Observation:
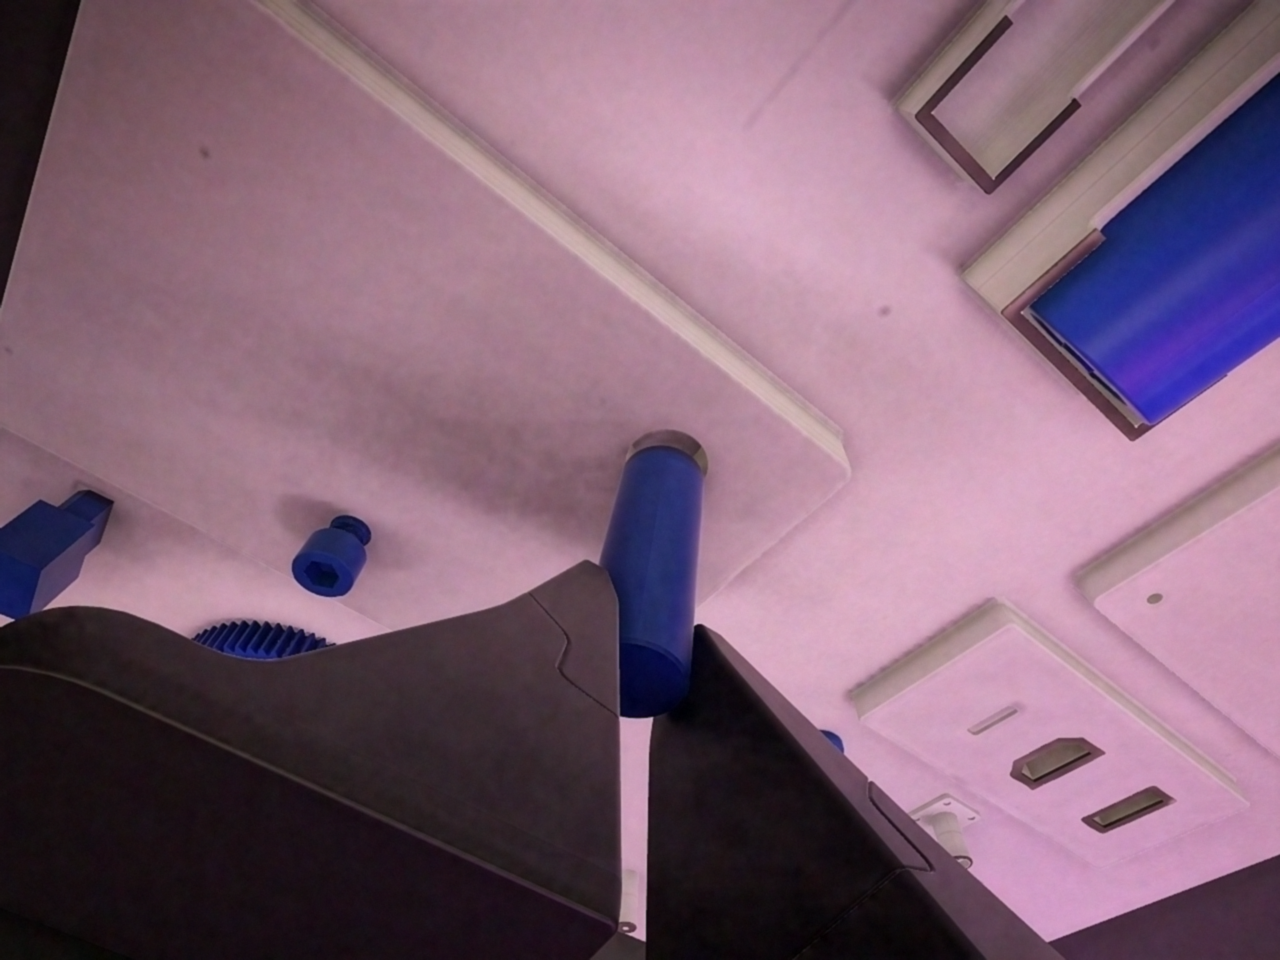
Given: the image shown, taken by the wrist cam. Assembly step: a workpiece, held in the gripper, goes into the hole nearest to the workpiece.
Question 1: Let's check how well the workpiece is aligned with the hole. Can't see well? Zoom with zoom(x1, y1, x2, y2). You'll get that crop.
zoom(550, 340, 900, 690)
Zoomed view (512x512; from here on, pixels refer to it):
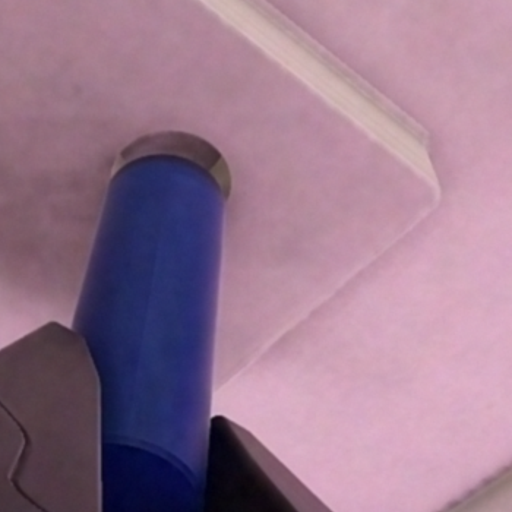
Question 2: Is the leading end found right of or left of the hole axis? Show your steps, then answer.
Leading end at (165, 204), hole at (170, 184)
Gap along the axis ≈ 8.1 mm
Pushed straight in, it lands at (166, 172)
Its miss has a component of 4.5 px left
Scale that way ≈ 7.14 px/mm
Offset = 4.5 / 7.14 = 0.6 mm
Answer: Left
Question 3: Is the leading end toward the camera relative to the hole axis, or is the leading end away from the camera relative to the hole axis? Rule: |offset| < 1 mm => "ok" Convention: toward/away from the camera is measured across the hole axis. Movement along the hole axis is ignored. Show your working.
Leading end at (165, 204), hole at (170, 184)
Gap along the axis ≈ 8.1 mm
Pushed straight in, it lands at (166, 172)
Its miss has a component of 11.5 px toward the camera
Scale that way ≈ 6.05 px/mm
Offset = 11.5 / 6.05 = 1.9 mm
Answer: Toward
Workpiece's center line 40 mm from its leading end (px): (130, 424)
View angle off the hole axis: 32°
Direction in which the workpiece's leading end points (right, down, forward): [0.12, -0.55, 0.82]
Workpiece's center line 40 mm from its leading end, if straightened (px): (158, 424)
